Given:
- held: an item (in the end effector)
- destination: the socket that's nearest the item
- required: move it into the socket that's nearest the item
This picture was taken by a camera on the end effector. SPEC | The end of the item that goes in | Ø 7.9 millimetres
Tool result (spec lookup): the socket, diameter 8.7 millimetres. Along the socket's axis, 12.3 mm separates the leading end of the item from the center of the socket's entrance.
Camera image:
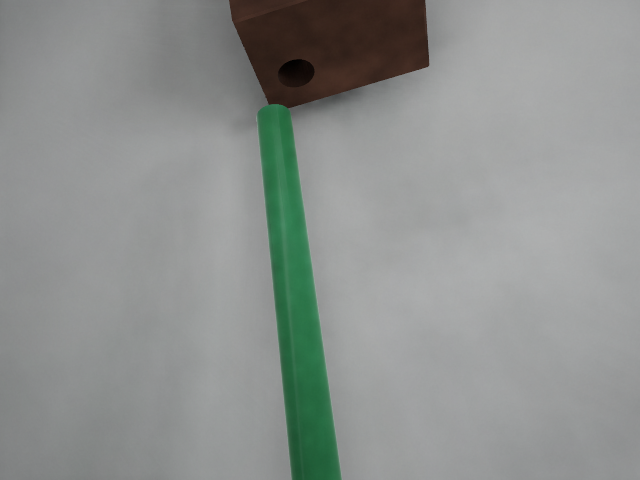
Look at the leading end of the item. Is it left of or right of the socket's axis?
left

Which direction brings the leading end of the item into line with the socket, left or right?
right

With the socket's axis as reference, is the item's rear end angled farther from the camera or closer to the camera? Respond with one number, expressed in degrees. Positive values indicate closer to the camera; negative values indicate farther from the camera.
1

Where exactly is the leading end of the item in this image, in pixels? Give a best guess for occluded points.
[273, 116]

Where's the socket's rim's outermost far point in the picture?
[298, 87]

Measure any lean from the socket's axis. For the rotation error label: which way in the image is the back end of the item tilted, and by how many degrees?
Left, 3°

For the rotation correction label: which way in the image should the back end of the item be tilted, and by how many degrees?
Right, 3°

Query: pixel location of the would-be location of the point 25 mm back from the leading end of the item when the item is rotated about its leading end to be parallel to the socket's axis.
[290, 209]

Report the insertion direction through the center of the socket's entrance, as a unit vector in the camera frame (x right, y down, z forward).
[-0.18, -0.85, 0.50]

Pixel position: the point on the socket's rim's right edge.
[314, 70]

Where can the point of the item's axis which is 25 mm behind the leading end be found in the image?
[285, 208]

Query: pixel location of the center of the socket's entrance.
[296, 73]

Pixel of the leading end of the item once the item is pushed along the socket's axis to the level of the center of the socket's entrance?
[266, 77]

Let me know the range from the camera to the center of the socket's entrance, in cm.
13.8 cm
